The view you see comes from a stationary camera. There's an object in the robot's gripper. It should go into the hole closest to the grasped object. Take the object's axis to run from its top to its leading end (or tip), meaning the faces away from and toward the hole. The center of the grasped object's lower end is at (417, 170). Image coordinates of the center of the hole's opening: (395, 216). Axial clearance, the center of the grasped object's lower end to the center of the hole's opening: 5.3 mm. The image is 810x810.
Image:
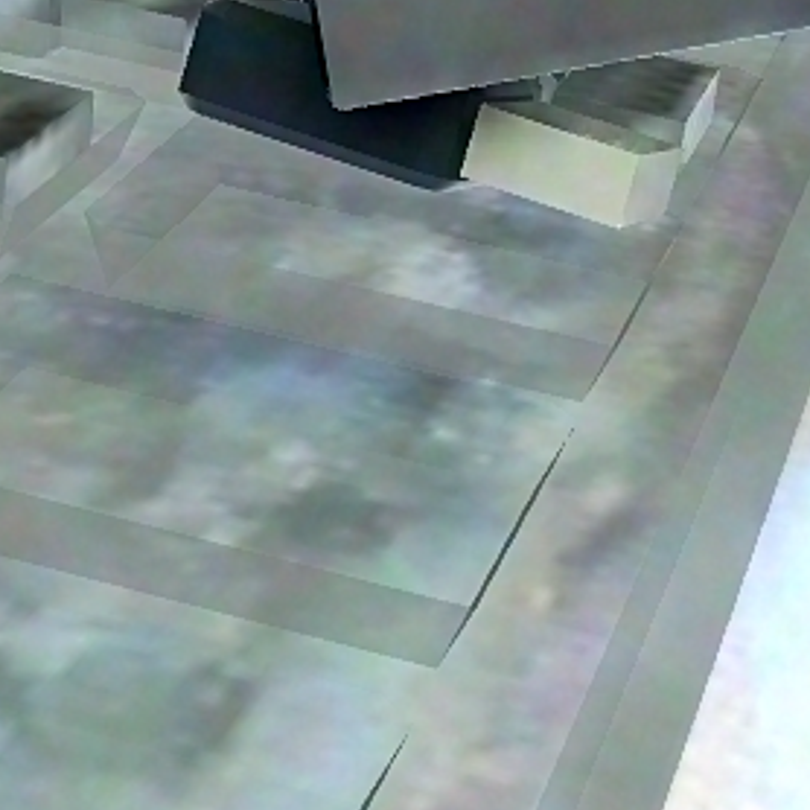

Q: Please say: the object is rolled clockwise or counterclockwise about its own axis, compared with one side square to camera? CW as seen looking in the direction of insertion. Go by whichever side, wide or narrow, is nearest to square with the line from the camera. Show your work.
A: Across its leading end, its midline runs from (207, 100) to (635, 243)
Square to the camera, that would run from (187, 105) to (641, 234)
So it's rolled about 18° clockwise
Answer: clockwise

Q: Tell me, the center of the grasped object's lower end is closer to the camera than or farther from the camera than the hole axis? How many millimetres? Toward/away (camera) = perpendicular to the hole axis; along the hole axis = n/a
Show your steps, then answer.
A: Leading end at (417, 170), hole at (395, 216)
Gap along the axis ≈ 5.3 mm
Pushed straight in, it lands at (408, 246)
Its miss has a component of 28.8 px closer to the camera
Scale that way ≈ 7.21 px/mm
Offset = 28.8 / 7.21 = 4.0 mm
Answer: closer, 4.0 mm

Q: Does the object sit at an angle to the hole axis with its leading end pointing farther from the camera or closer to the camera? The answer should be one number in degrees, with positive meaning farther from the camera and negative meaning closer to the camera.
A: -17

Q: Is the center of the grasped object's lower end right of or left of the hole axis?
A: right

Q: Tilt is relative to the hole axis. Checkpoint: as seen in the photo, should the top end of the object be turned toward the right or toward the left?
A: left

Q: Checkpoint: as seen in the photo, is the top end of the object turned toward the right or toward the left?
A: right

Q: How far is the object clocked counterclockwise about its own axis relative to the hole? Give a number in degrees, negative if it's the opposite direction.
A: -4

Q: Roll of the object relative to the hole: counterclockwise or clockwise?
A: clockwise
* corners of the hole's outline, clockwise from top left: (74, 220), (207, 106), (688, 213), (616, 346)
